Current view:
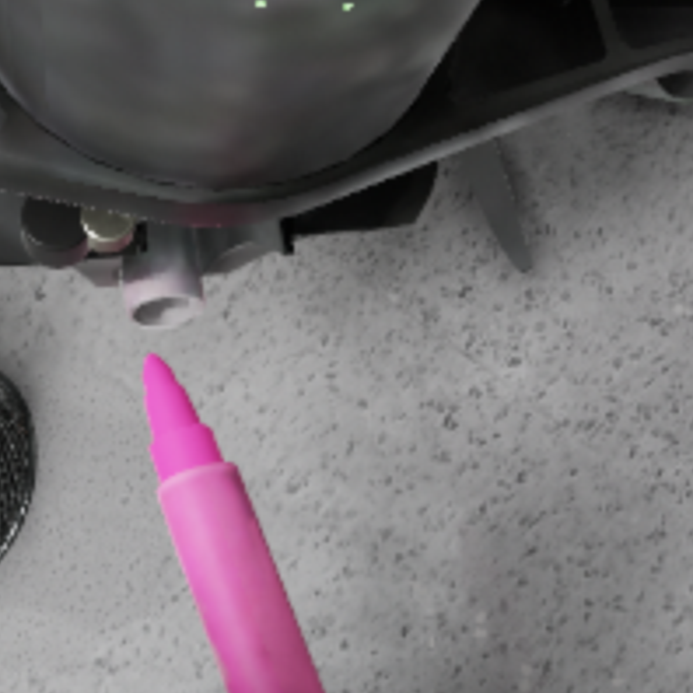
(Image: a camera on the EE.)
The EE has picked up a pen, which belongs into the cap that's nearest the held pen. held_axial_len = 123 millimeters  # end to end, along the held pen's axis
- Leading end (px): (150, 354)
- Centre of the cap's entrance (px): (165, 312)
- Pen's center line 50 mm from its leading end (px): (244, 615)
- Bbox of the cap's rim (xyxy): [132, 297, 198, 326]
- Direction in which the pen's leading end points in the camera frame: [-0.34, -0.87, 0.37]
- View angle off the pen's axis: 66°
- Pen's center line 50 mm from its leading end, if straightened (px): (190, 629)
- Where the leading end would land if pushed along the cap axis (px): (143, 307)
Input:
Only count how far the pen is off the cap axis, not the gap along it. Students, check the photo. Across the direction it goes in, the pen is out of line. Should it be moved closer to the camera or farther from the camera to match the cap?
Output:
Farther
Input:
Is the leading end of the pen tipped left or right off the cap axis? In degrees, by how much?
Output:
Left, 11°
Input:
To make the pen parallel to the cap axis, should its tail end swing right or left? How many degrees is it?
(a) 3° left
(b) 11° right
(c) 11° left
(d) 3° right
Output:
c
